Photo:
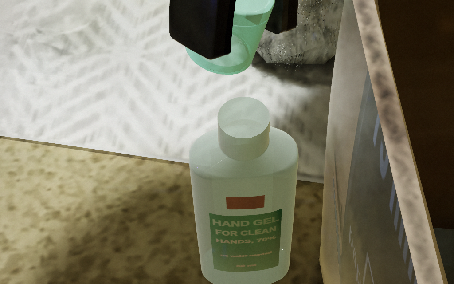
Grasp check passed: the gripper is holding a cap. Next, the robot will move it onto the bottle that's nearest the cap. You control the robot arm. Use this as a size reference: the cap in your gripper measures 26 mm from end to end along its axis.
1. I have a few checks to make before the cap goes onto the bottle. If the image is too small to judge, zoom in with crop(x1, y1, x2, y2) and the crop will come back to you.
crop(110, 0, 340, 230)
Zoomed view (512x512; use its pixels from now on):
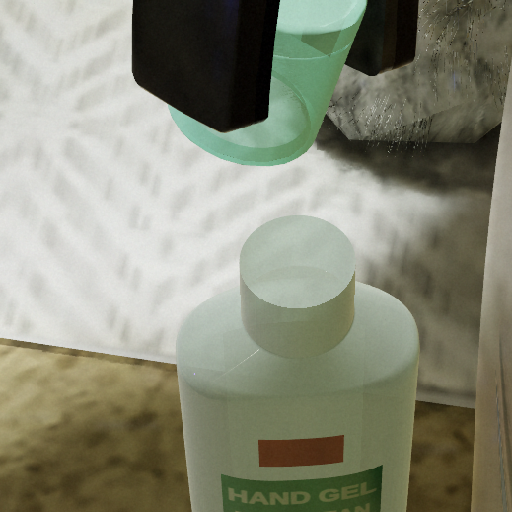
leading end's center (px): (242, 113)
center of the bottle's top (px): (297, 261)
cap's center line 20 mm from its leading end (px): (278, 8)
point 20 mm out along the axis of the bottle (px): (295, 176)
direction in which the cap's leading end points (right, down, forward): [-0.26, 0.66, 0.71]
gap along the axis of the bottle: 23.2 mm
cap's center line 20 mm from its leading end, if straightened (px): (237, 17)
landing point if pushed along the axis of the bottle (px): (246, 213)

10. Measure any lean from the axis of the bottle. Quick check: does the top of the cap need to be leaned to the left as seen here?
Yes.

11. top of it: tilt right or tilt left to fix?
left

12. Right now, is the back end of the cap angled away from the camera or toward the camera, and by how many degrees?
Away from the camera, 7 degrees

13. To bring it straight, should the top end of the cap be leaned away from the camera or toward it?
Lean it 7 degrees toward the camera.

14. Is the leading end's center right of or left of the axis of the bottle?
left

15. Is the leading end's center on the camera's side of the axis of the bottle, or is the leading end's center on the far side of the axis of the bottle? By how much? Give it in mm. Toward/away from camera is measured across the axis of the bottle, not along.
far side, 9.5 mm
